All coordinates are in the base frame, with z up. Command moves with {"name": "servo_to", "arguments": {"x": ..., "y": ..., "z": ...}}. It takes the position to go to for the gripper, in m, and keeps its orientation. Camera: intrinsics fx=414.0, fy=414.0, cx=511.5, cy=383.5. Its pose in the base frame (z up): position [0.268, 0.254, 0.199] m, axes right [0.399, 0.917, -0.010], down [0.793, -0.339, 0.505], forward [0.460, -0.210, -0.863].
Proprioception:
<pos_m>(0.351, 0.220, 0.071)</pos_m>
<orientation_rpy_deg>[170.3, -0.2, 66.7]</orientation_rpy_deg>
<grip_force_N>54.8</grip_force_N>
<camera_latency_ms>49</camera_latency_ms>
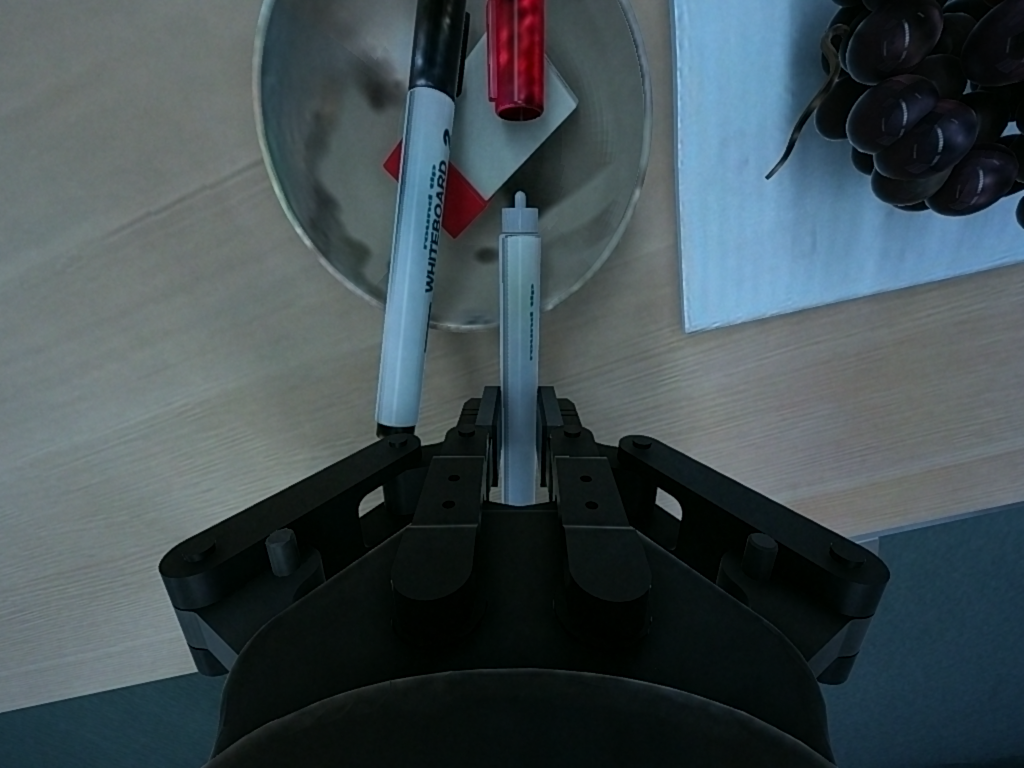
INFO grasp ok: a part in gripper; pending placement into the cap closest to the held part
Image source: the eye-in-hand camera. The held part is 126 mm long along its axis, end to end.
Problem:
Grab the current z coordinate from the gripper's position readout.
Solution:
0.071 m
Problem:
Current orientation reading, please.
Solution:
[170.3, -0.2, 66.7]
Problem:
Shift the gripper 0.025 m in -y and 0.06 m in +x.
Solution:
{"name": "servo_to", "arguments": {"x": 0.411, "y": 0.195, "z": 0.071}}
